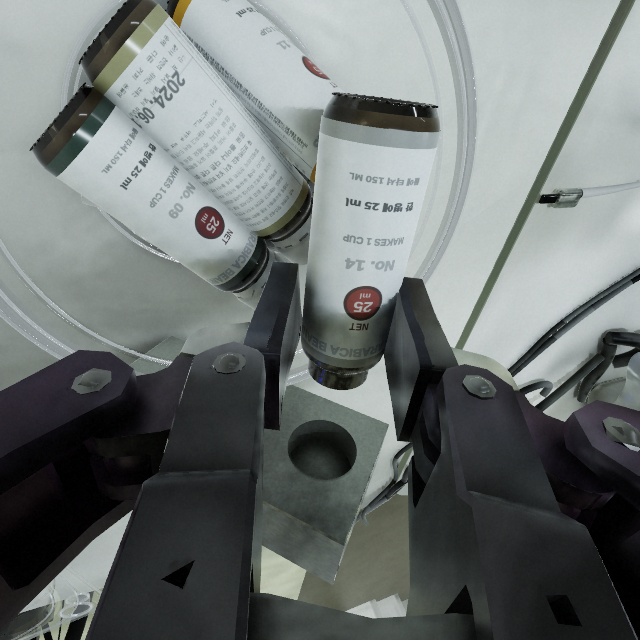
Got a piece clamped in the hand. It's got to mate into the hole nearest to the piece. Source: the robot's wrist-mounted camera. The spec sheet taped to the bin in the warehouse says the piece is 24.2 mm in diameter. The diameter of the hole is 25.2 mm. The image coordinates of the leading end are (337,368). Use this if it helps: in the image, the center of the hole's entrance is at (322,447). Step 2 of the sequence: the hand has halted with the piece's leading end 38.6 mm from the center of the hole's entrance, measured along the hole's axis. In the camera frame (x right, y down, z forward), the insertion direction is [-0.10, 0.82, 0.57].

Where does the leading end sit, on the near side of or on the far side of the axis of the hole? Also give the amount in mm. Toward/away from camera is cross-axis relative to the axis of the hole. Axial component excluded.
0.0 mm
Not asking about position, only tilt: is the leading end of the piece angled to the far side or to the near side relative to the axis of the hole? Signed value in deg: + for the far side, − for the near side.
-1
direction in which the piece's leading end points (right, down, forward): [-0.10, 0.83, 0.55]
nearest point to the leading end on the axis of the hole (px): (336,368)
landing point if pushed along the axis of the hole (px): (323,447)
